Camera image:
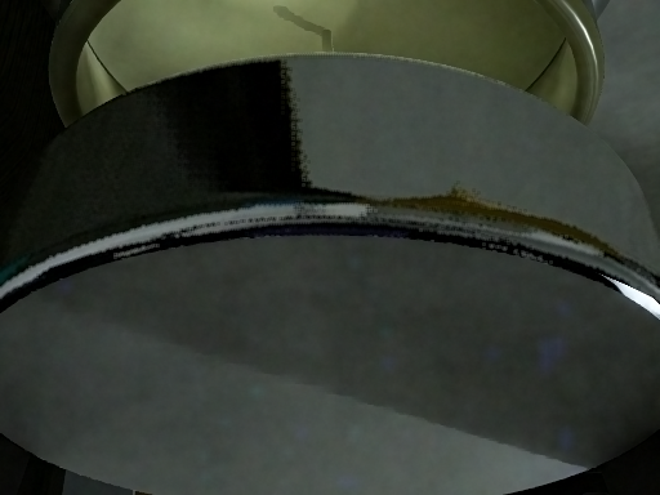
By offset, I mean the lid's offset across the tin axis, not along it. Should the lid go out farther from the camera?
No

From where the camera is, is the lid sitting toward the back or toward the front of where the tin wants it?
back

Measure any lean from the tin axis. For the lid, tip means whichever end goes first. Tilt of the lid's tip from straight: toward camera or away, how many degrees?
Away, 16°

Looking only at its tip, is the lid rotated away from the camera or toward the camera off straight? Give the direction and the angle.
Away from the camera, 16°
